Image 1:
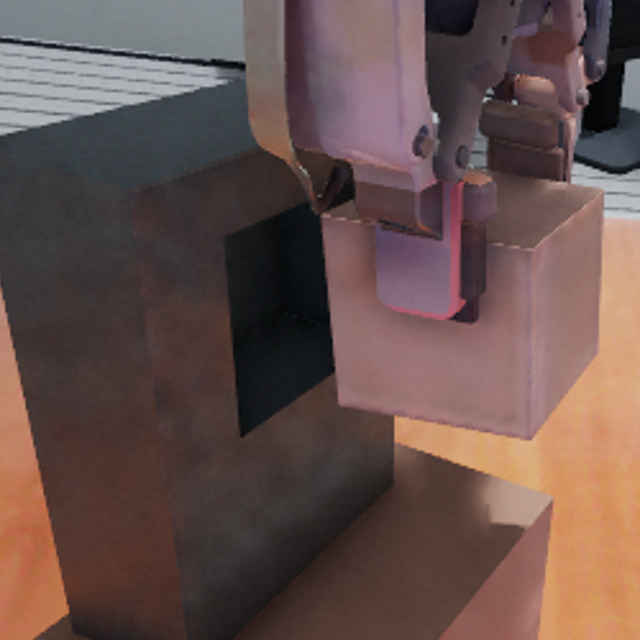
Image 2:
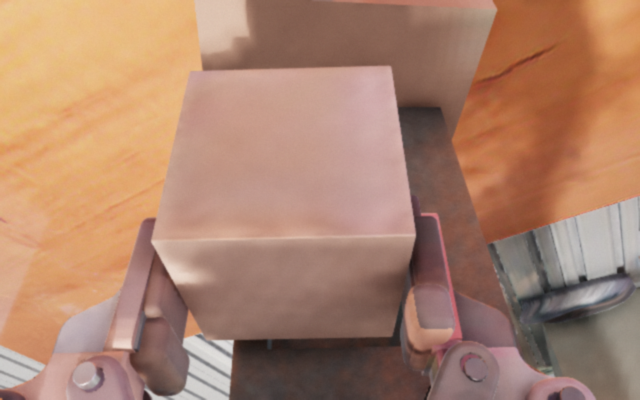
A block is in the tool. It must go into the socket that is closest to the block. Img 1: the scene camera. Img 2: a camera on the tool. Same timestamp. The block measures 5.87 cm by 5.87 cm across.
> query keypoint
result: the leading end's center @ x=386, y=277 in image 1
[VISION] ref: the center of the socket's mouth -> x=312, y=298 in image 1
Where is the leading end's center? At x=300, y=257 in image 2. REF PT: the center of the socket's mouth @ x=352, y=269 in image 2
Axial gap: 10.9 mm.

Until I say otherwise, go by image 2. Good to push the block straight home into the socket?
Not yet. Swing the block's tail end 3° to the right and 6° further from the camera, pivoting on its leading end. Shift the block 1.90 cm to the right and 0.45 cm further from the camera. Then slide it straight in.
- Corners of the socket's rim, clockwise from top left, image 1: x=223, y=237, x=377, y=171, x=377, y=342, x=240, y=438
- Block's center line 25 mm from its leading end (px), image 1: x=463, y=290
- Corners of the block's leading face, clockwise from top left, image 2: x=225, y=193, x=377, y=189, x=392, y=337, x=205, y=341
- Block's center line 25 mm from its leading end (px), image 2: x=295, y=216
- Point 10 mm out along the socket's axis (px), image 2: x=354, y=253
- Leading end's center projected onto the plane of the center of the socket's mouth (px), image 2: x=299, y=275
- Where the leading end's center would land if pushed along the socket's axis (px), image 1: x=354, y=267
